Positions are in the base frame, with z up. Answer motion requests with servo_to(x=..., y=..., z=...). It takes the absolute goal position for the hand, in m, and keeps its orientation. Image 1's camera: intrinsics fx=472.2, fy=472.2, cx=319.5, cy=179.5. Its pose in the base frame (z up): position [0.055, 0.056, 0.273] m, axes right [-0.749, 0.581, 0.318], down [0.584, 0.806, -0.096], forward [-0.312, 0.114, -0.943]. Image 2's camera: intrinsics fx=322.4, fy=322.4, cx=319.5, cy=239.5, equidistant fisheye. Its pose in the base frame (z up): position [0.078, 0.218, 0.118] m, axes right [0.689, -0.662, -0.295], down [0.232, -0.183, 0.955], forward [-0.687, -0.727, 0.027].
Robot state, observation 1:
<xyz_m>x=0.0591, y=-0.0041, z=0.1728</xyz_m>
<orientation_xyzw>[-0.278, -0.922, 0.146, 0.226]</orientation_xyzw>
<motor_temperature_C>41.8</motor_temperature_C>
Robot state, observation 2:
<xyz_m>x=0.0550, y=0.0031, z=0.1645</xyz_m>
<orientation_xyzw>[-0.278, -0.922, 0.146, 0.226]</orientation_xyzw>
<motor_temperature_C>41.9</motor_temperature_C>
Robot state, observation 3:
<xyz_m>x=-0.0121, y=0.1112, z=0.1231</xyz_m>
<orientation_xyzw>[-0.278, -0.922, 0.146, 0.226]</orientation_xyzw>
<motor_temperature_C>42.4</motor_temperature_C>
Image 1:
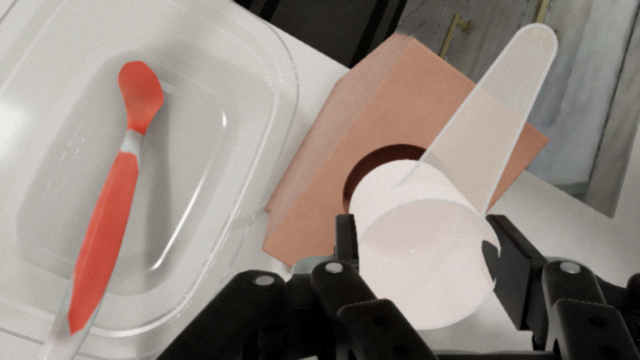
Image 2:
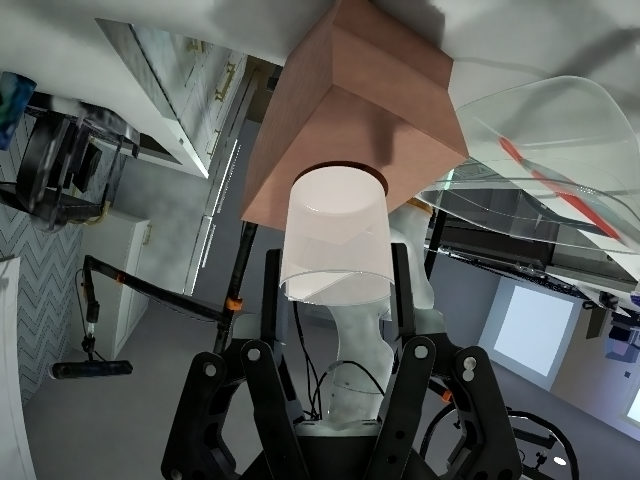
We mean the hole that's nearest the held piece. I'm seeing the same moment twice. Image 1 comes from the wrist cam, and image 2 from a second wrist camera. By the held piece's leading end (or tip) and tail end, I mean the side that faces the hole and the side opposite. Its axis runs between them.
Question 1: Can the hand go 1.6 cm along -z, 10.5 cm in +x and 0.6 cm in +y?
servo_to(x=0.0929, y=0.1172, z=0.1071)
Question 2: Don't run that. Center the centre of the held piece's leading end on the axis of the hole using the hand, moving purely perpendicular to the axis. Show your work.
Now at x=-0.0121, y=0.1112, z=0.1231
Move by x=-0.0007, y=-0.0034, z=0.0010
x: -0.0121 - 0.0007 = -0.0128
y: 0.1112 - 0.0034 = 0.1078
z: 0.1231 + 0.0010 = 0.1241
Final answer: servo_to(x=-0.0128, y=0.1078, z=0.1241)
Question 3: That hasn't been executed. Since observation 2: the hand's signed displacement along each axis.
x=-0.0671, y=0.1081, z=-0.0414
